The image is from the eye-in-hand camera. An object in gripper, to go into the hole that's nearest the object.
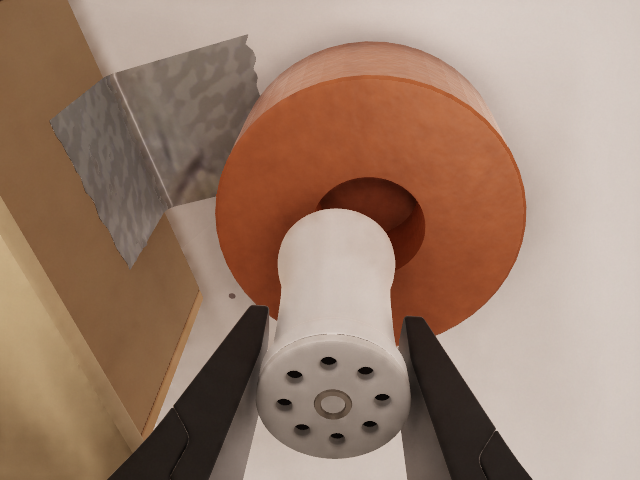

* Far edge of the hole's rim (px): (365, 276)
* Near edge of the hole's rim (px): (370, 177)
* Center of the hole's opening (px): (368, 229)
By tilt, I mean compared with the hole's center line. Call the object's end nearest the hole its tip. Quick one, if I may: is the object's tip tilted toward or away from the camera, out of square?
Away
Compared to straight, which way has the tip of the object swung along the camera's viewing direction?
Away from the camera
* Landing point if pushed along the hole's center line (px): (338, 232)
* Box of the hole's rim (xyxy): [311, 177, 425, 276]
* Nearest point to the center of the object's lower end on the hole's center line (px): (368, 254)
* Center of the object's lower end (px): (336, 257)
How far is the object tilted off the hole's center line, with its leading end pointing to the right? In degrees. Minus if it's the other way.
-2
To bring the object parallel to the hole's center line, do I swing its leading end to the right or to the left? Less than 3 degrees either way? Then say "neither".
neither
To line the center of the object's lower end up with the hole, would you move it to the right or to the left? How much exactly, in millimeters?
Right, 8.3 mm
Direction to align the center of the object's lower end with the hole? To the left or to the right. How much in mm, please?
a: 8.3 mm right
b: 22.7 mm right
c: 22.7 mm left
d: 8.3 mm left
a
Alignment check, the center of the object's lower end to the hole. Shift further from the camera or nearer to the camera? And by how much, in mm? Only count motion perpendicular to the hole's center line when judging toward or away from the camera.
Nearer, 1.6 mm
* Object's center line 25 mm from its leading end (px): (335, 312)
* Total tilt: 3 degrees
